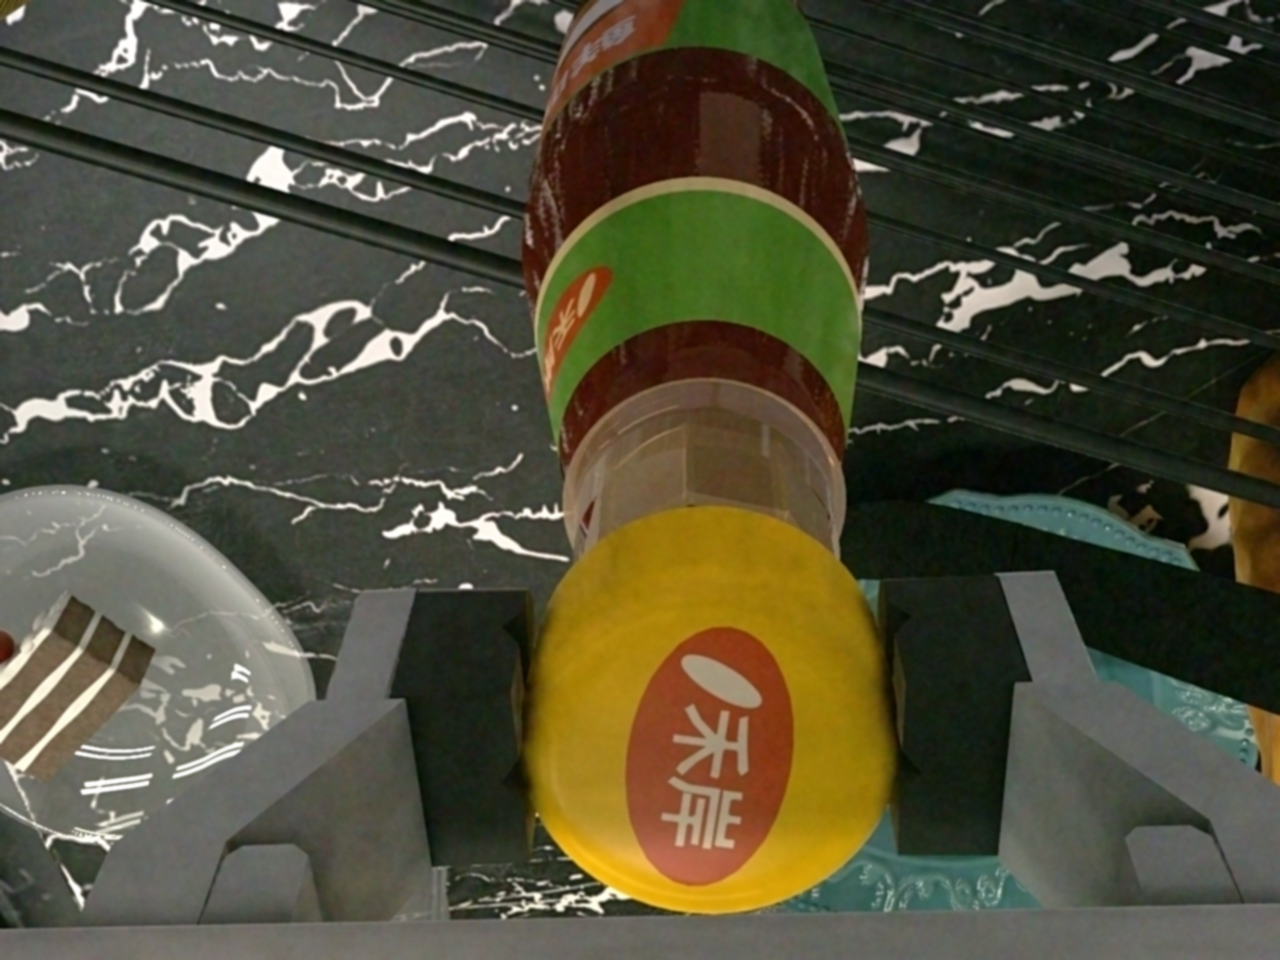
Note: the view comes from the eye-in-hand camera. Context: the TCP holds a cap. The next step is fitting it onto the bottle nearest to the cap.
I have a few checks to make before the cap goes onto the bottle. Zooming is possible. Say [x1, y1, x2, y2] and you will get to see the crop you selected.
[430, 260, 1060, 890]
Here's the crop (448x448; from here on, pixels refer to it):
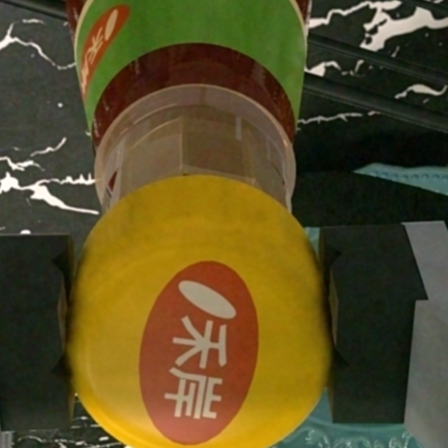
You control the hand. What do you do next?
Tilt the cap's rear end 12° further from the camera, pivoting on its leading end. Shift the cap 2.0 mm further from the camera. Then push it straight on.
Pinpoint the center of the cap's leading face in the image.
(197, 290)
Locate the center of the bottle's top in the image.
(197, 244)
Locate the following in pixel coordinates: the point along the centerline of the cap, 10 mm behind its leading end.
(198, 326)
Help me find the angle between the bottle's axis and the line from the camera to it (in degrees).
35
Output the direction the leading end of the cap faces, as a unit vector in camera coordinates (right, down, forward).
[0.03, -0.31, 0.95]
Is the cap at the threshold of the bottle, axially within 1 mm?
no
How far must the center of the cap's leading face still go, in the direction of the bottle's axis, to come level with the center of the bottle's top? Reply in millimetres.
13.0 mm
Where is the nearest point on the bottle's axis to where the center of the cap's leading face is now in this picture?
(199, 302)
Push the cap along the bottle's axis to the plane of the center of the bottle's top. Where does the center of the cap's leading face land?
(195, 232)
